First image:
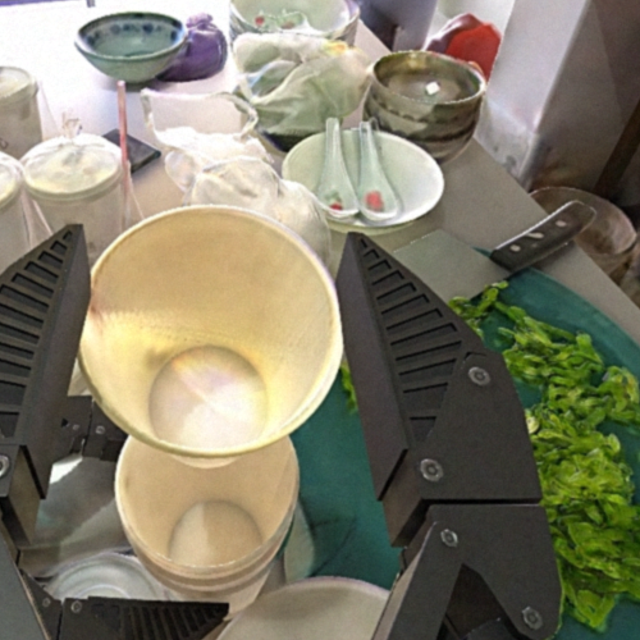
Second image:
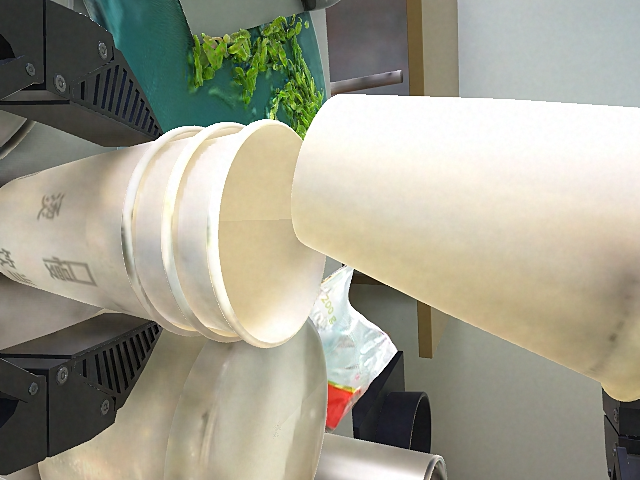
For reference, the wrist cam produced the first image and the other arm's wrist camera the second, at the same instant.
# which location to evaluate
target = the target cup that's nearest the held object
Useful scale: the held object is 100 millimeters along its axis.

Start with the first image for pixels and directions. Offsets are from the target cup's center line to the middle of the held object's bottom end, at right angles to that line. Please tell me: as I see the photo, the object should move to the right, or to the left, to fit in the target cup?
To the left
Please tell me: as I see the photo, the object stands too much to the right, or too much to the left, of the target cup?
Too much to the right
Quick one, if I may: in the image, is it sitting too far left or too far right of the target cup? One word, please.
right
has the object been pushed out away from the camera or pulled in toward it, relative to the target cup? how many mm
pushed out away from the camera, 21.1 mm
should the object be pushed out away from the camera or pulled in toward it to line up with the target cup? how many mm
pulled in toward the camera, 21.1 mm
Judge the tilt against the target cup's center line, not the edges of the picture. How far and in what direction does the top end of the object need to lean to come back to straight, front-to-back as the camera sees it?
16° away from the camera
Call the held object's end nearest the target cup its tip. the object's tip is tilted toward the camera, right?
no
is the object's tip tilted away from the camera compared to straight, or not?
yes
